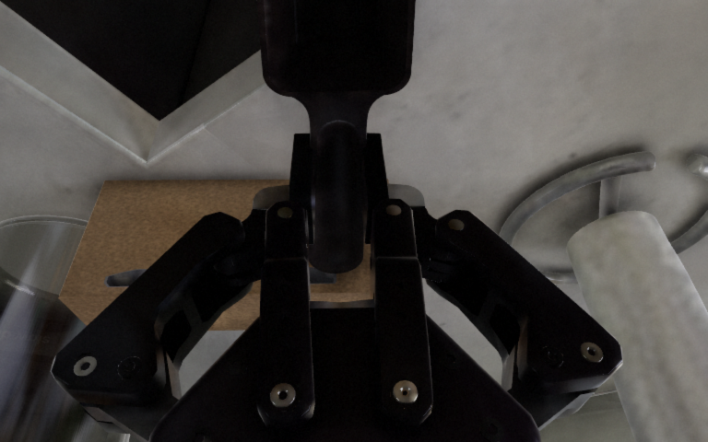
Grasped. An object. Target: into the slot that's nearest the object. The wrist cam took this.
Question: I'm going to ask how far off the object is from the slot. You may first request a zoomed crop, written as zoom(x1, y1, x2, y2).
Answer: zoom(190, 110, 440, 360)
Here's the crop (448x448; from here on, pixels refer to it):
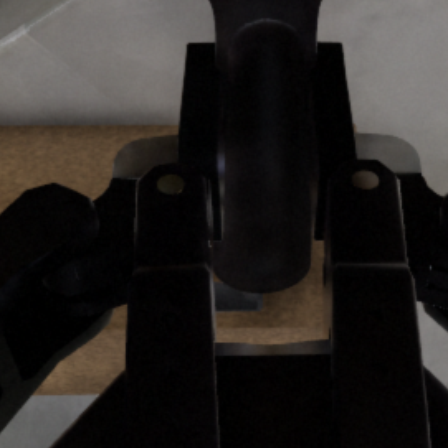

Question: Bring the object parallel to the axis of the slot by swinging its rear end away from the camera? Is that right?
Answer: No

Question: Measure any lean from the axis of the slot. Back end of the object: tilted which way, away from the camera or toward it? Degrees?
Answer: Away from the camera, 8°

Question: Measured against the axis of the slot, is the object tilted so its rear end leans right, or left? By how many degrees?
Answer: 0 degrees

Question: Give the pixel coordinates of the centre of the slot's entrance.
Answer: [204, 296]

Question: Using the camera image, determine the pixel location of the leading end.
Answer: [261, 290]

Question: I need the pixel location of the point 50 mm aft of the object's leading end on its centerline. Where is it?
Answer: [259, 147]

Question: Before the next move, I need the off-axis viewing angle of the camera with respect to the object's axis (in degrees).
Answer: 39 degrees

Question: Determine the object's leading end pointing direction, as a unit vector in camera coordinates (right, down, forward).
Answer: [-0.02, 0.71, 0.70]

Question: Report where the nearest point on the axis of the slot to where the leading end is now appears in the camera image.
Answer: [204, 292]

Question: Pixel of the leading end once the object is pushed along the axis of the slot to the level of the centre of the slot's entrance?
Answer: [261, 294]
